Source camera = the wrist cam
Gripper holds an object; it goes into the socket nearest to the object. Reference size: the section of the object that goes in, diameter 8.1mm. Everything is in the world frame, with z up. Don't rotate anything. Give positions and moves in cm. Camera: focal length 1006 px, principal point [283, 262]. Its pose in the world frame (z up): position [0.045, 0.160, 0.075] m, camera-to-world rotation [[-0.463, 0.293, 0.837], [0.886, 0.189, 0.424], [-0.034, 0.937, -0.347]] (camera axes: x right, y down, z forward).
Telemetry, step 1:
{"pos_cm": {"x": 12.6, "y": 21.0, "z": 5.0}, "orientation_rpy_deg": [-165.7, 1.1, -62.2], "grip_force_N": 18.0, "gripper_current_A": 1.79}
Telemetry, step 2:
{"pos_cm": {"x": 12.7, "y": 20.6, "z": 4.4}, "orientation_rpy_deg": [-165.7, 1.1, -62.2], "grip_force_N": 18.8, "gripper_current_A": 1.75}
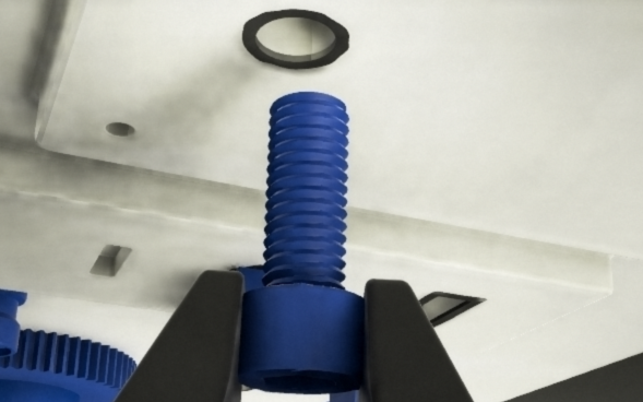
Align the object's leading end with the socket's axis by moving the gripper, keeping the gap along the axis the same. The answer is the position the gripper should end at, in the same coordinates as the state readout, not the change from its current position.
{"x": 13.1, "y": 20.6, "z": 4.4}
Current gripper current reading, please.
1.75 A
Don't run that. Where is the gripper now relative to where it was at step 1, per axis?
{"x": 0.1, "y": -0.4, "z": -0.6}
